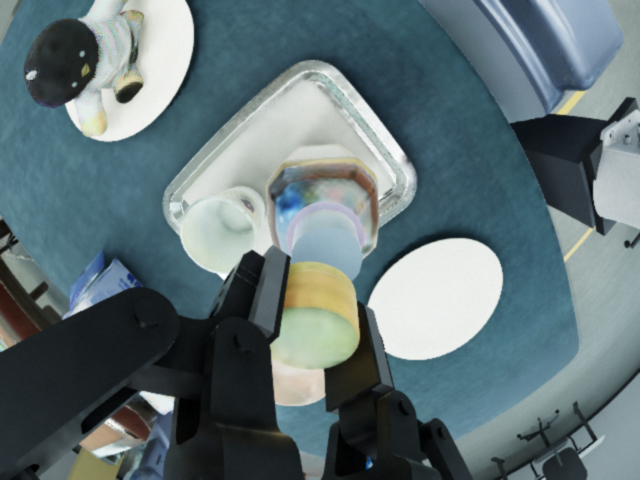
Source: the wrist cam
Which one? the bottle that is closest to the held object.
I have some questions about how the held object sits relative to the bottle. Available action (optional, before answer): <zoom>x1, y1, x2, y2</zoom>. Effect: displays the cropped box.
<zoom>180, 180, 390, 390</zoom>
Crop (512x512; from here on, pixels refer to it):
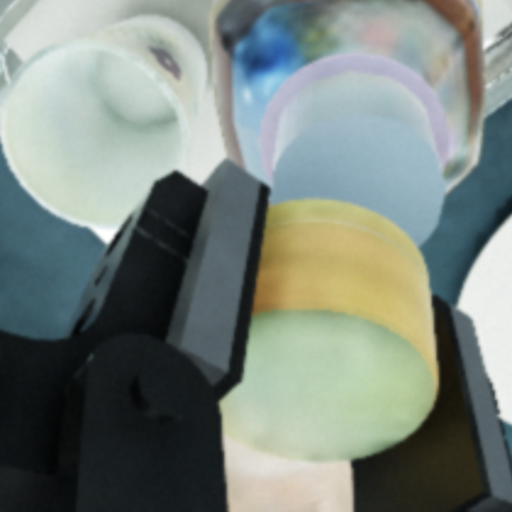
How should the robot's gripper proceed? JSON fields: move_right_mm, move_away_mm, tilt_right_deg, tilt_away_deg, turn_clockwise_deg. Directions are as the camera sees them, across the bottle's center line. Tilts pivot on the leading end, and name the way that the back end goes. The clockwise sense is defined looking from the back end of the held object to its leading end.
{"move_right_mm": 6.2, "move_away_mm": -9.5, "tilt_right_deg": 2, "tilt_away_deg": -6, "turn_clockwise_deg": 0}
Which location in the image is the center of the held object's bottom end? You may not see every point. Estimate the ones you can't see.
(318, 287)
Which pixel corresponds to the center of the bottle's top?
(358, 196)
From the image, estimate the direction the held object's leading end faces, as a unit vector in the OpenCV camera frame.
[0.02, -0.50, 0.86]
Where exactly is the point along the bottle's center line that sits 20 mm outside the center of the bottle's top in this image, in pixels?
(363, 271)
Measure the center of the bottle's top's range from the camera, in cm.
10.3 cm
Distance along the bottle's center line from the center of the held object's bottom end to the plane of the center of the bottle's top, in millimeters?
10.3 mm
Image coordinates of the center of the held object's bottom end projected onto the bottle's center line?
(360, 231)
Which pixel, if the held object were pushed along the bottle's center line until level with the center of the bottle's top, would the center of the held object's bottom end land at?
(319, 249)
